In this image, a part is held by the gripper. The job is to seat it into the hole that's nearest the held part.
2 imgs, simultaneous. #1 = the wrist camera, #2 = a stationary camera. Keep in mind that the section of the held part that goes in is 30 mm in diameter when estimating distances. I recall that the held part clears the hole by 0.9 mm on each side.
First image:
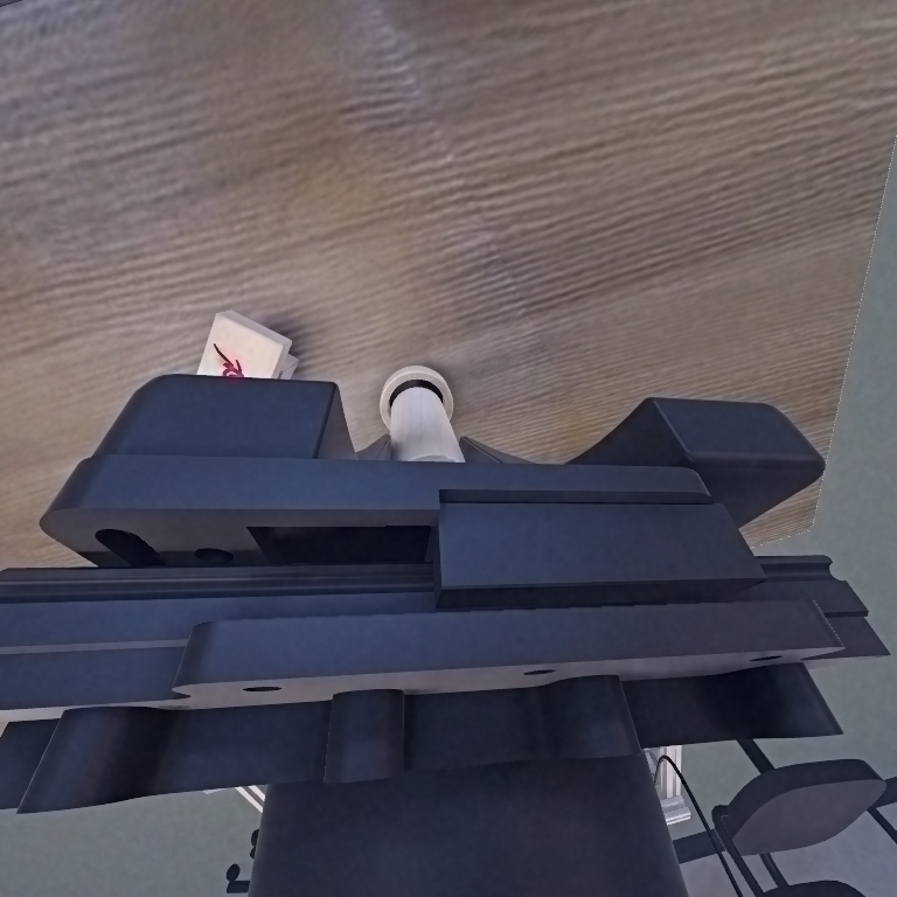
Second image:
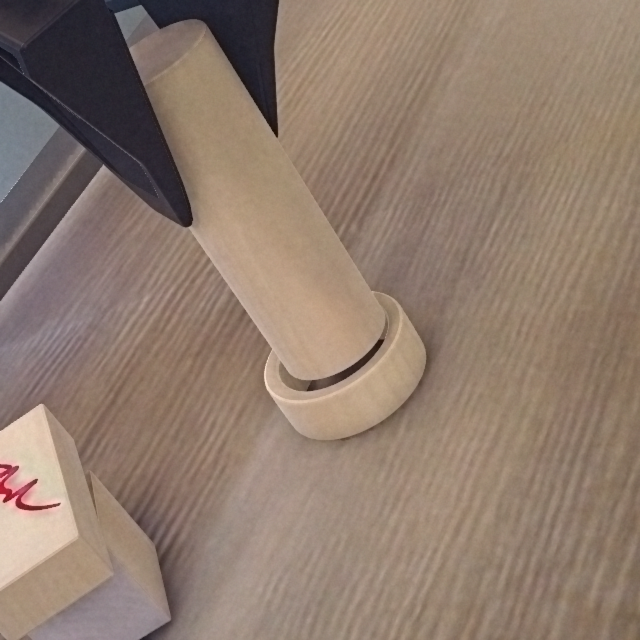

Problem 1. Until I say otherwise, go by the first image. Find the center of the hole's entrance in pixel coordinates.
(417, 407)

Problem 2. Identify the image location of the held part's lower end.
(417, 412)

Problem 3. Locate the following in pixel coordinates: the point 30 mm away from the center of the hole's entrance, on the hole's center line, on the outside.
(419, 426)

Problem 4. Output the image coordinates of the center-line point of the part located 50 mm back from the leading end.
(423, 447)

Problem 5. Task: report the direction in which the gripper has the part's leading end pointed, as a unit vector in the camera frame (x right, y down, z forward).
[-0.13, -0.40, 0.91]

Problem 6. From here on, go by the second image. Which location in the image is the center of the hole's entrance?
(331, 344)

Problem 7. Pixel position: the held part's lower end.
(334, 339)

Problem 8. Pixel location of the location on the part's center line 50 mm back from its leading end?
(239, 194)

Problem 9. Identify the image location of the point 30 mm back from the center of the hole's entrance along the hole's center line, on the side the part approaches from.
(276, 261)

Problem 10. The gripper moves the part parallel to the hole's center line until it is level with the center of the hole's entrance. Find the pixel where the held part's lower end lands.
(338, 344)

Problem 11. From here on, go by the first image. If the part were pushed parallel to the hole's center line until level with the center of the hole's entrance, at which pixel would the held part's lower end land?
(417, 411)

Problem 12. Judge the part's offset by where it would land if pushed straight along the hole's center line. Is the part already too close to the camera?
No

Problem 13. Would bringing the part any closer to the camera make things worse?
No

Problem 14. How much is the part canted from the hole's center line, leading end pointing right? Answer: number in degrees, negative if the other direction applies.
-1

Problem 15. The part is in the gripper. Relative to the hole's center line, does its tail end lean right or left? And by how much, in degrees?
right, 1 degree

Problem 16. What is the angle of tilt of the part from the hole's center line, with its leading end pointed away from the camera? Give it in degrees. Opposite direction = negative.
1

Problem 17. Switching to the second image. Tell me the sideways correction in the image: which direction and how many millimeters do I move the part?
Left, 1.5 mm
